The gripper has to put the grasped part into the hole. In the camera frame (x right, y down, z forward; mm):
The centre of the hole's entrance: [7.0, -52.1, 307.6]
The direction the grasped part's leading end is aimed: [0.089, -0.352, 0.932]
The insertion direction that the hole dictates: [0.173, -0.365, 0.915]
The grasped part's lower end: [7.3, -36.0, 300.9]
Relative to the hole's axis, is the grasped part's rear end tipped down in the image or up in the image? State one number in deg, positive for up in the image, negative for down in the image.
+1
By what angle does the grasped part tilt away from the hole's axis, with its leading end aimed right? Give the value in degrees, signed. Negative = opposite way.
-5
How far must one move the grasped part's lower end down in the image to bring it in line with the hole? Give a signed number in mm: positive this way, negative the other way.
-12.4
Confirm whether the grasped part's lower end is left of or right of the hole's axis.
right
